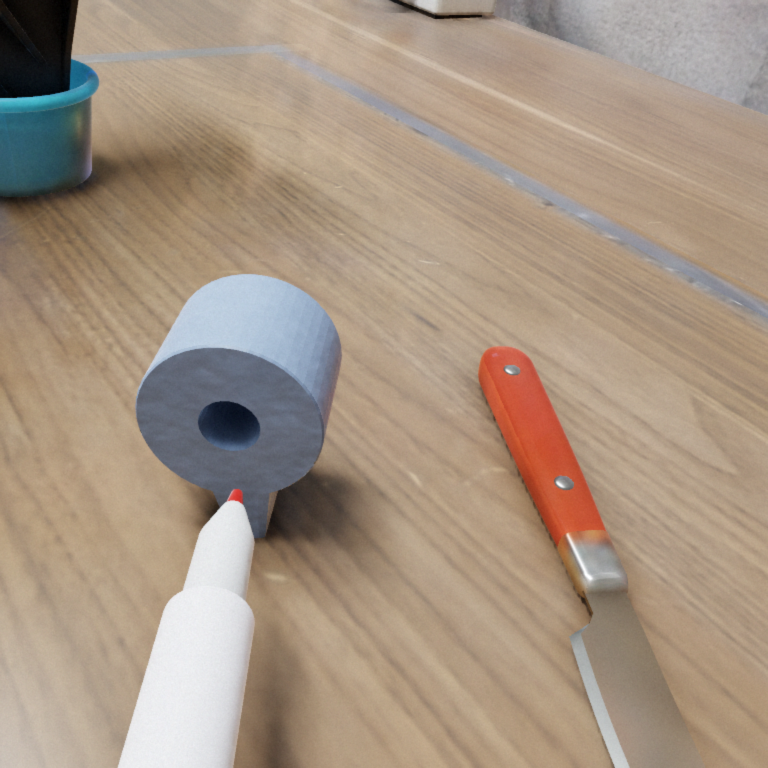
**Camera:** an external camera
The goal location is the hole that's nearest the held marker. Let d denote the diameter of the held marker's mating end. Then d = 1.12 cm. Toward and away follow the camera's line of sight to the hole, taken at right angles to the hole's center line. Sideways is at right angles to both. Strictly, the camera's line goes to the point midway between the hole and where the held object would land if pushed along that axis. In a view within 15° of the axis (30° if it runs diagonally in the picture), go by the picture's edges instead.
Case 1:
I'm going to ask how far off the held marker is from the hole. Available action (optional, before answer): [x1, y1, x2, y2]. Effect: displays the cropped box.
[130, 320, 460, 650]
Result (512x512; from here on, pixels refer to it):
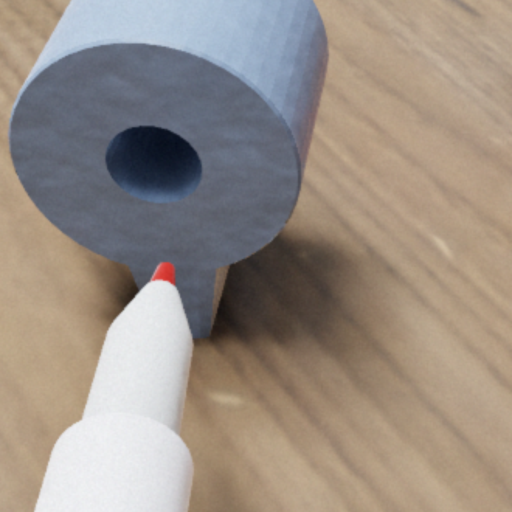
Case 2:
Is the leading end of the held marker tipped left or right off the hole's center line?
left
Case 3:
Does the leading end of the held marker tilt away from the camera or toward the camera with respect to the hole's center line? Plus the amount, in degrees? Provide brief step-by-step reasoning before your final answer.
If it were straight, the held marker would be seen about 45° from end-on
It's seen about 36° from end-on
Its back end leans 45 - 36 = 9° toward the camera, so its leading end points away from the camera
Final answer: away, 9°
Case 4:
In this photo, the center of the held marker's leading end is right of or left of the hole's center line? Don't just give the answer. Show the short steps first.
Leading end at (167, 264), hole at (153, 165)
Gap along the axis ≈ 17.3 mm
Pushed straight in, it lands at (193, 186)
Its miss has a component of 44.3 px right
Scale that way ≈ 6.75 px/mm
Offset = 44.3 / 6.75 = 6.6 mm
Final answer: right
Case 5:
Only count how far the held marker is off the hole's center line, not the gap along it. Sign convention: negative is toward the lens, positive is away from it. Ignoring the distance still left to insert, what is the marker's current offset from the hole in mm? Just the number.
1.5
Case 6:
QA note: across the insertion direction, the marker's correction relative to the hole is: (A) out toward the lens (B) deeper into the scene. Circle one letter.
A
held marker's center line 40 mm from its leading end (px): (120, 475)
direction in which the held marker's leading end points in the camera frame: [-0.03, -0.47, 0.88]
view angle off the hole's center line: 41°
